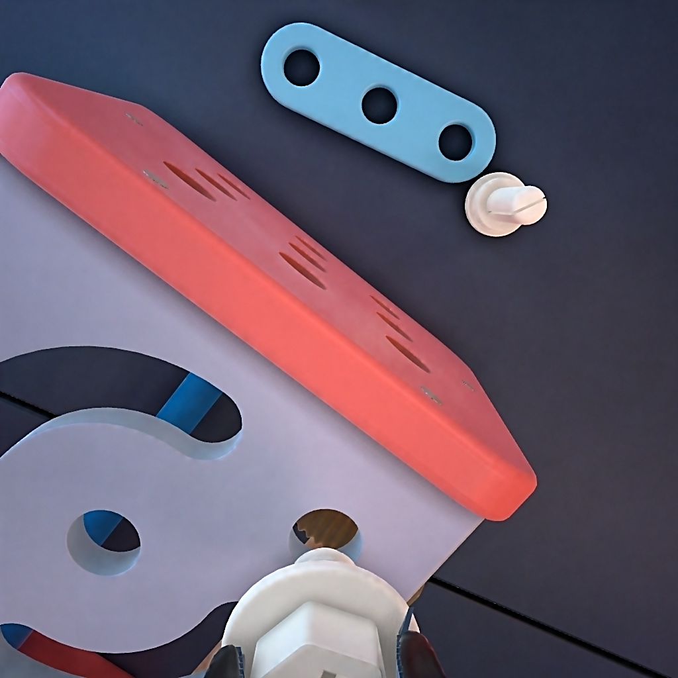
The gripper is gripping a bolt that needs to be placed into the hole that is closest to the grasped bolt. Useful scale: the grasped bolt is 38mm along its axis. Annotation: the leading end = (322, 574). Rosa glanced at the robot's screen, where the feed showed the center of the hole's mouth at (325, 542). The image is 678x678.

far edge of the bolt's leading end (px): (321, 603)
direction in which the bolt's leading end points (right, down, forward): [-0.01, -0.15, 0.99]
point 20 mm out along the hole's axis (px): (323, 602)
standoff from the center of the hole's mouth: 5 mm
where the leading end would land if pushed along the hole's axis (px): (323, 559)
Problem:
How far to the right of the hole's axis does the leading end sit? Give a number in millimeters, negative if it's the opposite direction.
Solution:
0
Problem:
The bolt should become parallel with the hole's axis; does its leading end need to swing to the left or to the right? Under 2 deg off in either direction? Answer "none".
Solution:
none
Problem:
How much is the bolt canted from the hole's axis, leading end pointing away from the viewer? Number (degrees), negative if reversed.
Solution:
4
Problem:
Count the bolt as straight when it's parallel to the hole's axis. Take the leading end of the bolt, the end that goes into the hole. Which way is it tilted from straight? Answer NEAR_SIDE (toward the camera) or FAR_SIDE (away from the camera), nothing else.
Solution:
FAR_SIDE
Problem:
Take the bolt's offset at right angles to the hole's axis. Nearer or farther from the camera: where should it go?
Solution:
nearer
